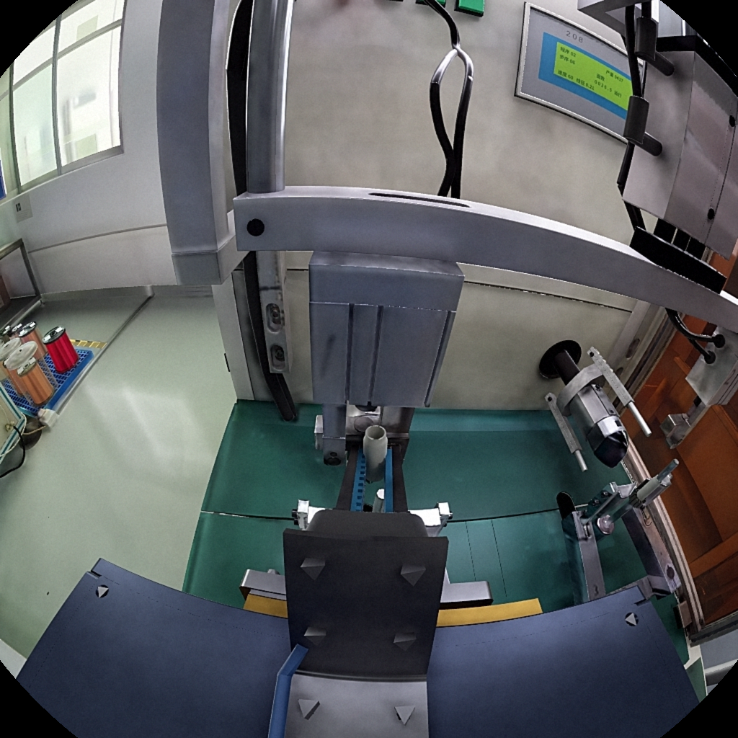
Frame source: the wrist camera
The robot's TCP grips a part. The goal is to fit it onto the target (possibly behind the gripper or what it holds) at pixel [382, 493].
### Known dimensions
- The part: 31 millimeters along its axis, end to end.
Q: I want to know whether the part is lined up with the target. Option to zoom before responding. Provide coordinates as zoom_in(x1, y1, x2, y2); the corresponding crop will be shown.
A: zoom_in(330, 420, 430, 520)
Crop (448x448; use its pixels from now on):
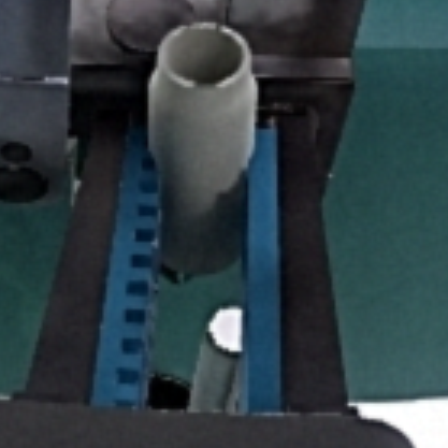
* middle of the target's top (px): (235,328)
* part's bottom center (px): (197,240)
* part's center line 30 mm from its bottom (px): (203,58)
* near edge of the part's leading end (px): (188,277)
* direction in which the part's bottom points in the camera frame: [-0.01, 0.83, 0.56]

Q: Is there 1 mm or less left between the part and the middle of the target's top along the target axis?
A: no
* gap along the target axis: 21 mm
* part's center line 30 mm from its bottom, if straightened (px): (225,83)
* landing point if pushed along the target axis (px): (182,322)

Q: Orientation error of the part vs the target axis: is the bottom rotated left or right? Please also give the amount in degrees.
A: right, 5°

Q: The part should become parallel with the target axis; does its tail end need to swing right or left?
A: right

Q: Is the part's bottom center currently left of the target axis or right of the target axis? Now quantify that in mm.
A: left, 7 mm

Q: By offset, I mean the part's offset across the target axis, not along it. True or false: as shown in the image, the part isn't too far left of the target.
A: False

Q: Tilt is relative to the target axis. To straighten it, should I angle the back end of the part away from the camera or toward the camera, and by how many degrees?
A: Toward the camera, 5 degrees

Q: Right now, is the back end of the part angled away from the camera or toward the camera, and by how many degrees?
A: Away from the camera, 5 degrees
